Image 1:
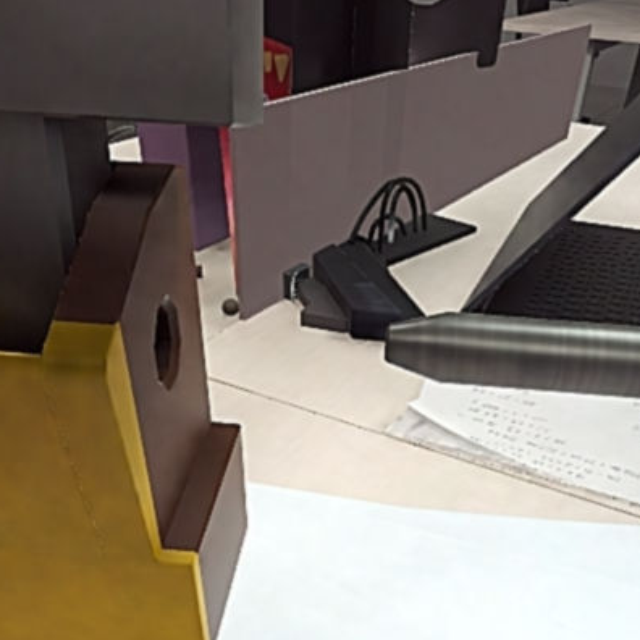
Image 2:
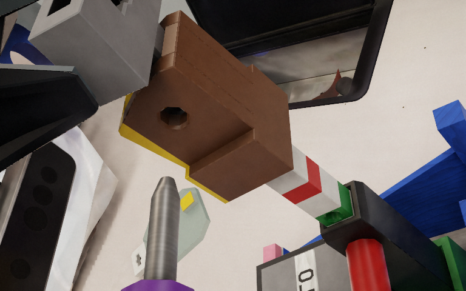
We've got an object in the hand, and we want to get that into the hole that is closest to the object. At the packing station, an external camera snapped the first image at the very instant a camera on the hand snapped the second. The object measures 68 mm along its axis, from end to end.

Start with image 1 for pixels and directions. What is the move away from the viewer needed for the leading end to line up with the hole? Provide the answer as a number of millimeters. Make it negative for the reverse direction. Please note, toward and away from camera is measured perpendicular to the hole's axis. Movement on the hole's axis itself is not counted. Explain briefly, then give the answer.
Image 1: leading end at (385, 343), hole at (167, 344)
Image 2: leading end at (167, 179), hole at (173, 118)
Let g be the gap along the axis, d the offset away from image 1's camera, and s the offset downward in image 1
s ≈ -1.7 mm
In image 1 it looks 22.0 mm out along the axis: 0.96 g + 0.28 d = 22.0
In image 2 it looks 0.1 mm across the axis (right is positive): 0.91 d + 0.41 s = 0.1
Solving: g = 22.7 mm, d = 0.9 mm
Final answer: -0.9
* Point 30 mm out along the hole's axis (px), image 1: (456, 365)
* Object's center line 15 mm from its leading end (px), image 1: (531, 354)
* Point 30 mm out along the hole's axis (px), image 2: (163, 209)
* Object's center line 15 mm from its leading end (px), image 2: (163, 232)
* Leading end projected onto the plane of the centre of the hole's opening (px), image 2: (174, 113)
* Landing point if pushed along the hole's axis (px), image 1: (169, 327)
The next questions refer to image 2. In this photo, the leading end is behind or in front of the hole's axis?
In front
